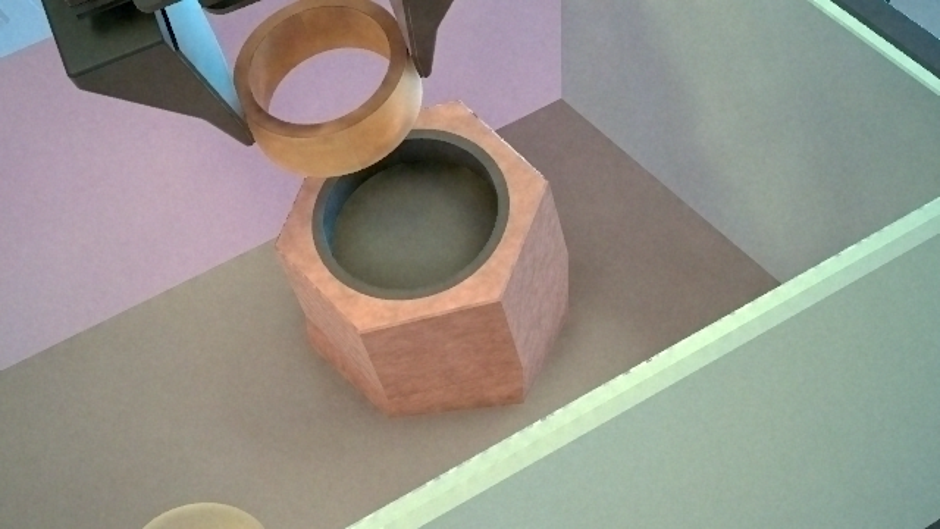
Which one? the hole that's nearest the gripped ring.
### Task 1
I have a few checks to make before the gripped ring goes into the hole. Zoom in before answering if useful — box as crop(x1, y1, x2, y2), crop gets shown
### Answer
crop(210, 0, 610, 400)
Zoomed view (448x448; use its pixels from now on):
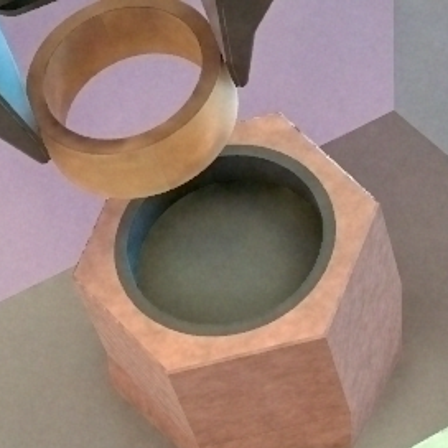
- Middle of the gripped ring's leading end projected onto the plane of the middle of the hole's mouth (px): (169, 189)
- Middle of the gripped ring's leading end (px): (142, 117)
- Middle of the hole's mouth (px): (224, 238)

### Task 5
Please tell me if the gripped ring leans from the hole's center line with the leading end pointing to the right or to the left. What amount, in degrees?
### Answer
Right, 1°
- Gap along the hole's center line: 27 mm
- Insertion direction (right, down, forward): [0.17, 0.51, 0.84]

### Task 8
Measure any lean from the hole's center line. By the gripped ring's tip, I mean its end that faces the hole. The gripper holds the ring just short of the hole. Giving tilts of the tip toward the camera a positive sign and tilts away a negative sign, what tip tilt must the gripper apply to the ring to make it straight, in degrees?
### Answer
-2°

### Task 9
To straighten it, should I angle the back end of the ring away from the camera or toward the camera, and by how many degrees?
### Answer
Toward the camera, 2 degrees

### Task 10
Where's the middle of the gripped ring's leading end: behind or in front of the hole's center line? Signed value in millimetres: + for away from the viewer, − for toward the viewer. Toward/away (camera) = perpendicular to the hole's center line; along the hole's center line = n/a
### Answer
17

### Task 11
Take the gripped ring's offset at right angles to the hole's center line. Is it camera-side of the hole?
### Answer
No.
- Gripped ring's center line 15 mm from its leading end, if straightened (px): (125, 75)
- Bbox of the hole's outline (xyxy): [127, 155, 322, 325]
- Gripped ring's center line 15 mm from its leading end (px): (123, 74)
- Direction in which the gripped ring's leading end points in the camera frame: [0.21, 0.53, 0.82]
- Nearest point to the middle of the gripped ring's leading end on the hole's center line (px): (198, 168)
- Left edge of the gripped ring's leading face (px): (49, 154)
